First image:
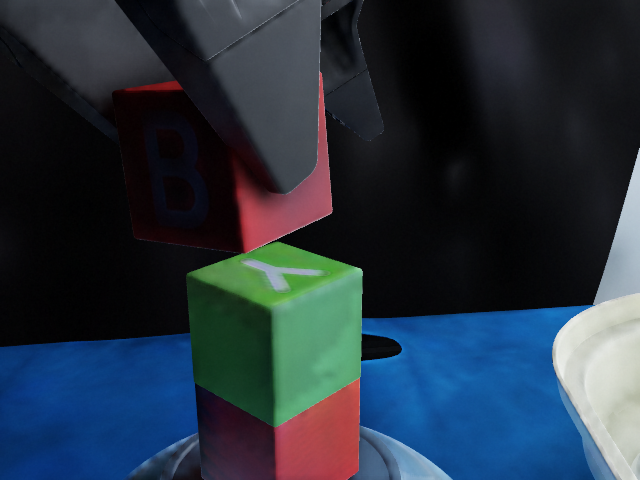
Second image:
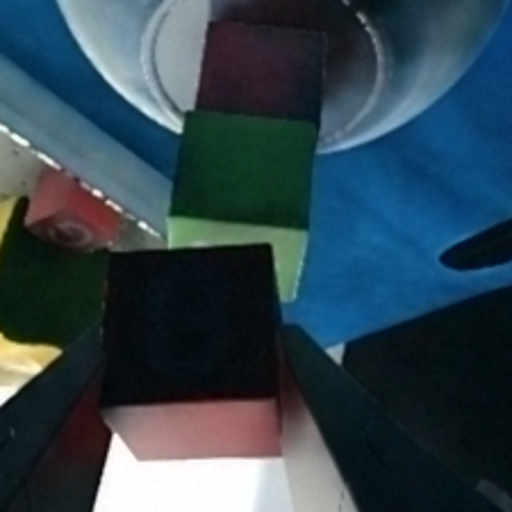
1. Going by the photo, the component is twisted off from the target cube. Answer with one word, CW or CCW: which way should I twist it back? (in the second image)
CW
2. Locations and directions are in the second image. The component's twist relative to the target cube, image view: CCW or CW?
CCW
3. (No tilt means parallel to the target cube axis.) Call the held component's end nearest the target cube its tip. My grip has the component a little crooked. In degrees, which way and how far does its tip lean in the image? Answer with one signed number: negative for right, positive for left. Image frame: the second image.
5°
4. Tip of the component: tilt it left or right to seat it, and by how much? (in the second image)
Right by 5°
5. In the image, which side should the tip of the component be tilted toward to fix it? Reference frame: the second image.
Right
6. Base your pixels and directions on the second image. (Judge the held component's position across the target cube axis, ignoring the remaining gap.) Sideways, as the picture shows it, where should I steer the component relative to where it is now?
Further right
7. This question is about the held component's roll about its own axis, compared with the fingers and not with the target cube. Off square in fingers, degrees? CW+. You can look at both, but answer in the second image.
-8°
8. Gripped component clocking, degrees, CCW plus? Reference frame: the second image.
+8°
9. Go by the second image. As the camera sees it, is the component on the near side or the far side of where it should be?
the near side
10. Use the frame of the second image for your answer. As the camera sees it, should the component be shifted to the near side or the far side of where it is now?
the far side
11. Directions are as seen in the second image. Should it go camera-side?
No.
